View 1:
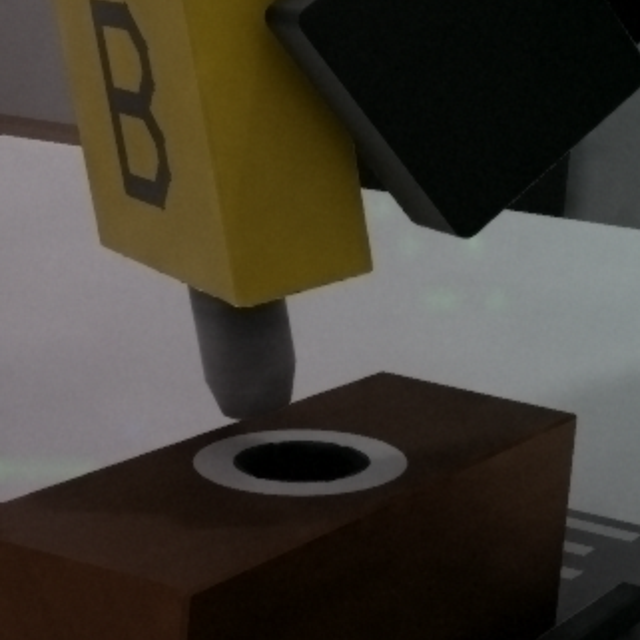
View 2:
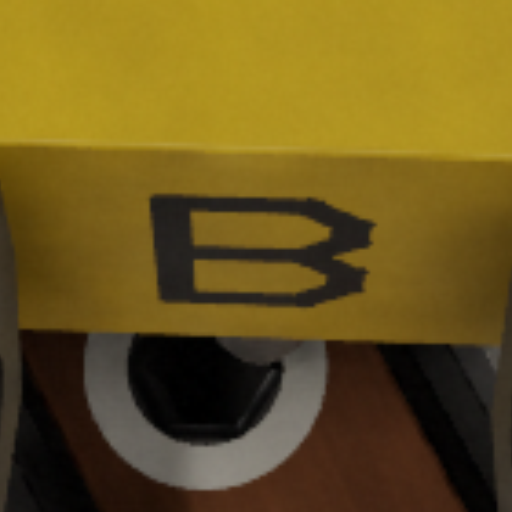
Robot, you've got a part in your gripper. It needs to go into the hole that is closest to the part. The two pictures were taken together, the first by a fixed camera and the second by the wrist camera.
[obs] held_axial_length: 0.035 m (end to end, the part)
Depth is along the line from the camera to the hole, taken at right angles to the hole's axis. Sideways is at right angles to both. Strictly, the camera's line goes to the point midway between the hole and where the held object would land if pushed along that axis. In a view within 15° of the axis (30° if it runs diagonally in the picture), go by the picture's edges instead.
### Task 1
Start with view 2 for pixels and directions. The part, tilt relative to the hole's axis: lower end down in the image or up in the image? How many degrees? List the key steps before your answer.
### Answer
Lower end at (260, 327)
30 mm back along its center line: (265, 102)
If it were straight, that would be at (209, 247)
The difference has a component of 147.4 px up in the image
At about 22.57 px/mm, that's 147.4 / 22.57 = 6.5 mm
Its tail end leans asin(6.5 / 30) = 13° that way, so its lower end points down in the image
Final answer: 13° down
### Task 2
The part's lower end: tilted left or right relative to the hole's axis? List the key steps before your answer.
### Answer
Lower end at (260, 327)
30 mm back along its center line: (265, 102)
If it were straight, that would be at (209, 247)
The difference has a component of 54.8 px right
At about 22.87 px/mm, that's 54.8 / 22.87 = 2.4 mm
Its tail end leans asin(2.4 / 30) = 5° that way, so its lower end points left
Final answer: Left
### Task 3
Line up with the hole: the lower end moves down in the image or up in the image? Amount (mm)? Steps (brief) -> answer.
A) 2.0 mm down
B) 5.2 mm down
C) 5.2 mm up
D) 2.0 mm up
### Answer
Lower end at (260, 327), hole at (205, 367)
Gap along the axis ≈ 3.0 mm
Pushed straight in, it lands at (264, 332)
Its miss has a component of 34.0 px up in the image
Scale that way ≈ 17.42 px/mm
Offset = 34.0 / 17.42 = 2.0 mm
Final answer: A
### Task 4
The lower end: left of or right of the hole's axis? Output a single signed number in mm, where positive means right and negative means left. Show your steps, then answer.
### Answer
Lower end at (260, 327), hole at (205, 367)
Gap along the axis ≈ 3.0 mm
Pushed straight in, it lands at (264, 332)
Its miss has a component of 59.1 px right
Scale that way ≈ 17.43 px/mm
Offset = 59.1 / 17.43 = 3.4 mm
Final answer: 3.4
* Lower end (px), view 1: (257, 409)
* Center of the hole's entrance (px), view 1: (302, 461)
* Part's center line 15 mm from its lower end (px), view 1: (221, 204)
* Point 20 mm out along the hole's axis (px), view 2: (165, 327)
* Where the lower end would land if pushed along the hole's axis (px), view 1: (254, 450)
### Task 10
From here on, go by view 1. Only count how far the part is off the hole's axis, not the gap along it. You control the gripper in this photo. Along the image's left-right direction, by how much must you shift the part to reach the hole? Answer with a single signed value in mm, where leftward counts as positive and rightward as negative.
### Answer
-3.2 mm
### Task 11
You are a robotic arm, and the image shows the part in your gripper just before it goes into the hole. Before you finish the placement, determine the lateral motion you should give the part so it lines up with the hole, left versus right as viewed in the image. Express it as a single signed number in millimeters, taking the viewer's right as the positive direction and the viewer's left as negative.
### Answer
+3.2 mm
